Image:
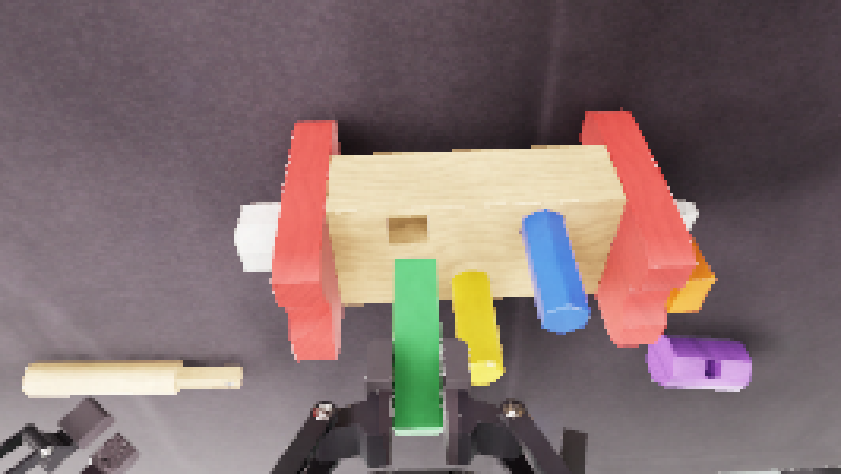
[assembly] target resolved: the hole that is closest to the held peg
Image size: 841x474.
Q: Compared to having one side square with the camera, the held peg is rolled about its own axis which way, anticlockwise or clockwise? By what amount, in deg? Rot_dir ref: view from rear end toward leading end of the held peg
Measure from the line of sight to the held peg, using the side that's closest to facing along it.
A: Unclear from this view: probably between 21 degrees clockwise and 7 degrees anticlockwise. I'd look again from closer, or from another side.
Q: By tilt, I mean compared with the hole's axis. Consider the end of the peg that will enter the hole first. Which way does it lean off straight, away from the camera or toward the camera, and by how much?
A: Toward the camera, 16°
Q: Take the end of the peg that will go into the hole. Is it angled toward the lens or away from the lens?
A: Toward the lens
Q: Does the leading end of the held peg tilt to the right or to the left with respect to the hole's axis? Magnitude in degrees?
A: 2 degrees right
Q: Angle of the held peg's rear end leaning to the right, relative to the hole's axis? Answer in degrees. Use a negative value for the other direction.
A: -2
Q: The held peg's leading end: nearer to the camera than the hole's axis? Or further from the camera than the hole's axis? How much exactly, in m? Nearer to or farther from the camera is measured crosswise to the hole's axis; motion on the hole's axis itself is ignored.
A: 0.0003 m further
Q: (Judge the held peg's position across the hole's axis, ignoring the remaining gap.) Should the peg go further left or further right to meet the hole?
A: left
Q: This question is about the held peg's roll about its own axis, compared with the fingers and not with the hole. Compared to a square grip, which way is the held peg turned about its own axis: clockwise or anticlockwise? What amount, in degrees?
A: Hard to tell from this view: somewhere between 16 degrees clockwise and 12 degrees anticlockwise. I'd look again from closer, or from another side.
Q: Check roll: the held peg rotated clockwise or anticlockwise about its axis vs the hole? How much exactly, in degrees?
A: Can't tell exactly from this view: somewhere between 23 degrees clockwise and 6 degrees anticlockwise. A closer look or another angle would help.
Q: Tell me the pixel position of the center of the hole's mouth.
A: (407, 230)
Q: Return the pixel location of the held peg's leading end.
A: (415, 265)
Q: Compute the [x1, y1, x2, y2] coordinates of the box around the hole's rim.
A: [385, 215, 428, 245]
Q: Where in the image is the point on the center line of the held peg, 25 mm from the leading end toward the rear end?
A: (416, 336)
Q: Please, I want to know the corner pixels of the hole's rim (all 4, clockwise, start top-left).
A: (385, 217), (428, 215), (428, 243), (387, 245)
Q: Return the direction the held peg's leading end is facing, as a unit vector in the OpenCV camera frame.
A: [-0.02, -0.86, 0.51]
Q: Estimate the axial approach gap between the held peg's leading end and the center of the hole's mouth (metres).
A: 0.0159
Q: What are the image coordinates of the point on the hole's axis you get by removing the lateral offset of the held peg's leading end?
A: (409, 265)
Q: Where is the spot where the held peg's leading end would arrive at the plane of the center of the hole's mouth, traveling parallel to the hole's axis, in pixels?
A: (414, 231)
